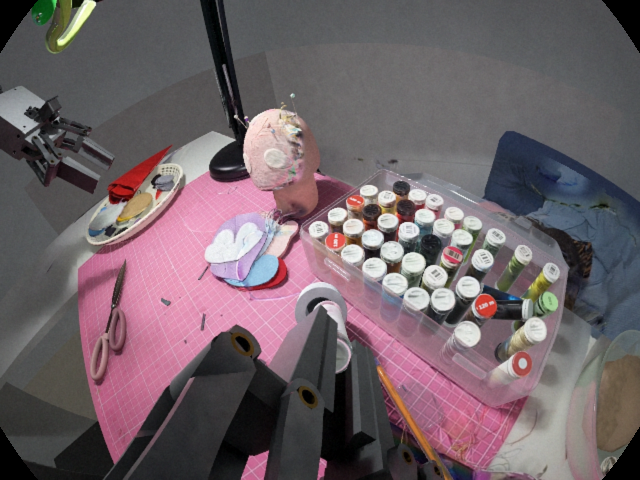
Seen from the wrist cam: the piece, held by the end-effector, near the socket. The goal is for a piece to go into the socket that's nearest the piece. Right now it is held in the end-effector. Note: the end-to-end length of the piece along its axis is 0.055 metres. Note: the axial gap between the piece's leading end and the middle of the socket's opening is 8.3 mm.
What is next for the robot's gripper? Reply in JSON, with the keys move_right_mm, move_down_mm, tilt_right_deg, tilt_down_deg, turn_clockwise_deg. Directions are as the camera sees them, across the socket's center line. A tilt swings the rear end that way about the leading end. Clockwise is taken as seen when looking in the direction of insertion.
{"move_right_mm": -3.9, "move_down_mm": 0.5, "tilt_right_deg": -1, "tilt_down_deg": -4, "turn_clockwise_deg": 0}
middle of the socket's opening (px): [321, 312]
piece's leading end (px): [327, 315]
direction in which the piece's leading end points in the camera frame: [-0.02, -0.03, 1.00]
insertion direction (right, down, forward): [-0.01, 0.05, 1.00]
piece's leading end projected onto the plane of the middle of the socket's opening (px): [326, 312]
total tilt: 4 degrees
